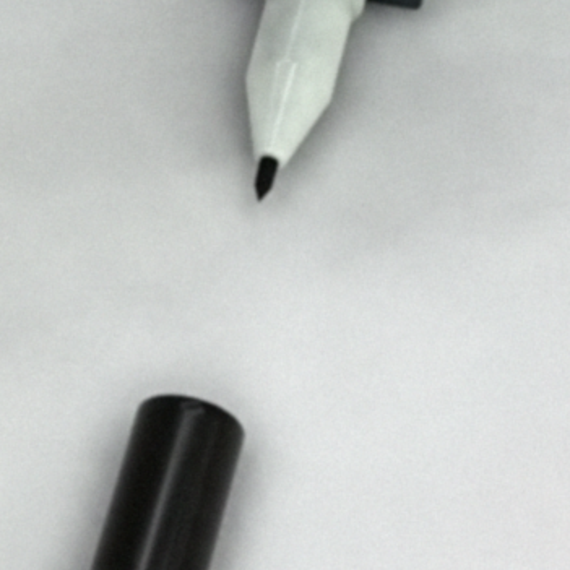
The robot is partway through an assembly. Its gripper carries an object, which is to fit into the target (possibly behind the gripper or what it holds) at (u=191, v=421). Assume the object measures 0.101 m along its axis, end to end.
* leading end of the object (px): (258, 203)
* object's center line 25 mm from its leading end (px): (310, 2)
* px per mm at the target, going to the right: 11.3
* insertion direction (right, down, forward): [-0.22, 0.86, -0.46]
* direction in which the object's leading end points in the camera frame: [-0.21, 0.87, -0.45]
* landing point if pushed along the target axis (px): (195, 431)
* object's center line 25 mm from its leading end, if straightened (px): (313, 4)
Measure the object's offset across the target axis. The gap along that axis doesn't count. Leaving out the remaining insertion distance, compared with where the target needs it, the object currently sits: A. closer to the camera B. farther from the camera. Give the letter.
B
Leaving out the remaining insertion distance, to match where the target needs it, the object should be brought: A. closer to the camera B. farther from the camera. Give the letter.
A
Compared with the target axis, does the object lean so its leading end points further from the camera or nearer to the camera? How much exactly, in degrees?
further, 1°
